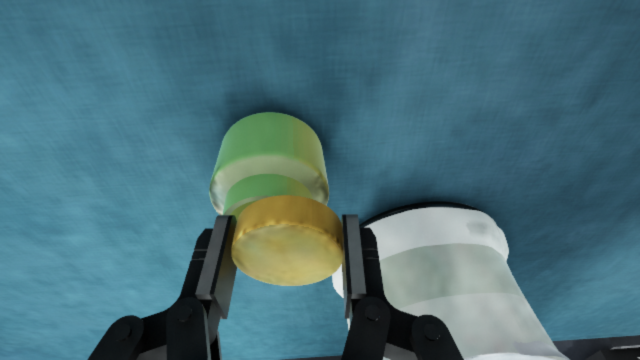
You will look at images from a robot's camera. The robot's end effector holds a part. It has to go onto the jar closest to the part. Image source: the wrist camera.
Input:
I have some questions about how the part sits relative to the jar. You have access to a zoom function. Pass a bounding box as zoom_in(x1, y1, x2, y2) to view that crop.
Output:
zoom_in(170, 120, 400, 350)
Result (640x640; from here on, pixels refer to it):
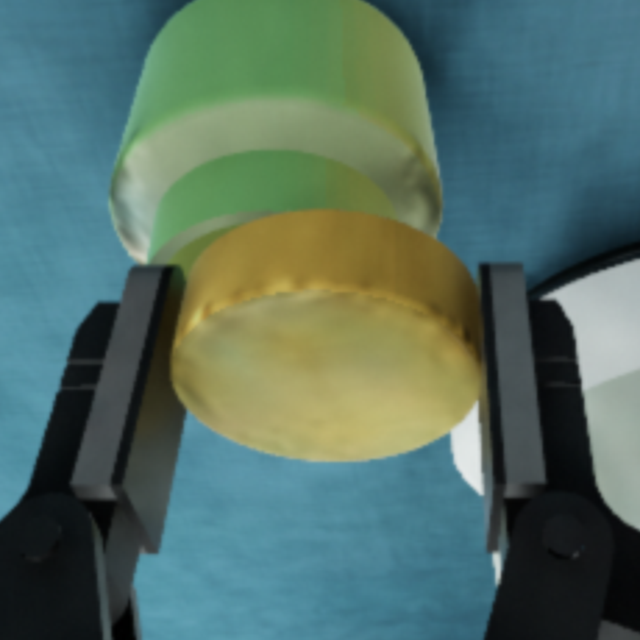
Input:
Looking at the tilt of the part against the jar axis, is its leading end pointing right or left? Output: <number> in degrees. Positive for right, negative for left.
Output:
4
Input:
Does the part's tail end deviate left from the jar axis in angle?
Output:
Yes
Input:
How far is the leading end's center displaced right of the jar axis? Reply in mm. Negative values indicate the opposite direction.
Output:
9.5
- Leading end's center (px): (333,307)
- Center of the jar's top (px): (275,297)
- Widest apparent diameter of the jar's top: 262 px
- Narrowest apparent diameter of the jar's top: 159 px
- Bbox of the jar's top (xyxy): [141, 210, 403, 369]
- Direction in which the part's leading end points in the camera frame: [0.00, -0.70, 0.71]
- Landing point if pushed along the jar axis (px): (333,292)
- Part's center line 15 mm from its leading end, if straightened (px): (333,388)
